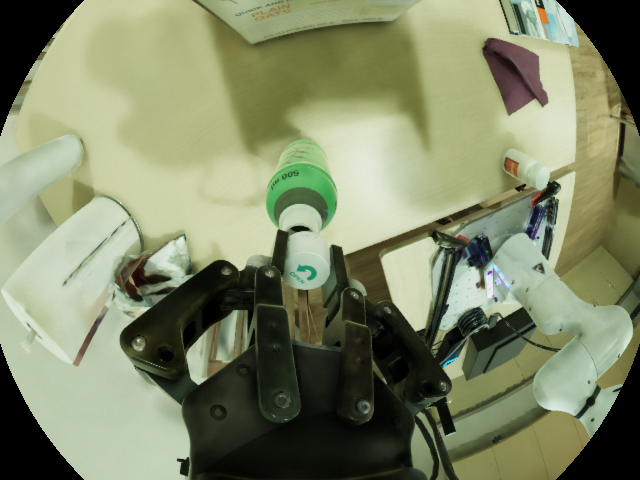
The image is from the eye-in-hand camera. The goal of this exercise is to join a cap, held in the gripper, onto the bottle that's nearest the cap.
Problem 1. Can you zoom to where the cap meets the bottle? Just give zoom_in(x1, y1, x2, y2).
zoom_in(240, 200, 340, 300)
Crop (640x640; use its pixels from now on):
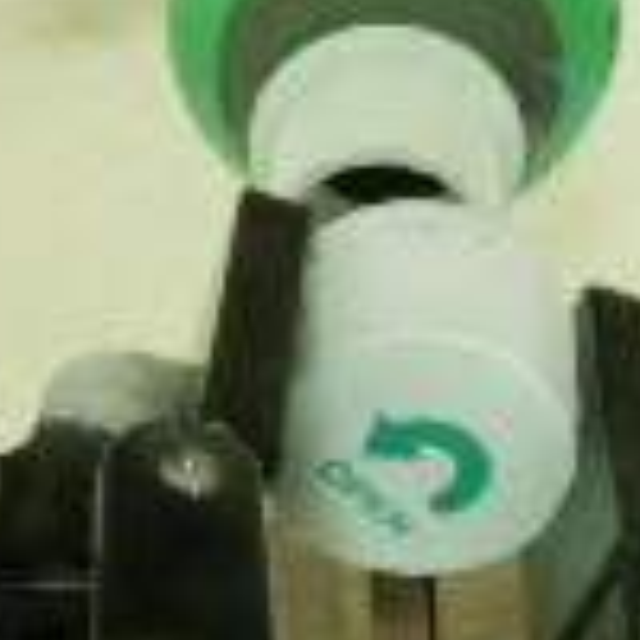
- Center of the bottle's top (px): (381,250)
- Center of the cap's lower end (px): (418,327)
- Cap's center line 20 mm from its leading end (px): (417,461)
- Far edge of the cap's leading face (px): (415,441)
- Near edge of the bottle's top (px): (383,146)
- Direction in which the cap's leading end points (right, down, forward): [-0.04, -0.57, 0.82]
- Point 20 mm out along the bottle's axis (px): (376,368)
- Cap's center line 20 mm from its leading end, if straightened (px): (418,461)
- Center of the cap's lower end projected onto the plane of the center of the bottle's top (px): (419,267)
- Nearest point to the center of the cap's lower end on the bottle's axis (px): (378,309)

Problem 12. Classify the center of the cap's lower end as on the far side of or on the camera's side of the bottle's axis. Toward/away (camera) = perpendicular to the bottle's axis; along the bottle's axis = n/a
Far side

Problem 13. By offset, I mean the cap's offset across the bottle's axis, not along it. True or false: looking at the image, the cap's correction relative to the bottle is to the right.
False

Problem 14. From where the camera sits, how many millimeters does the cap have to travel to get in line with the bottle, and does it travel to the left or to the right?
4.1 mm, to the left
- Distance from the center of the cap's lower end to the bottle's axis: 4.6 mm
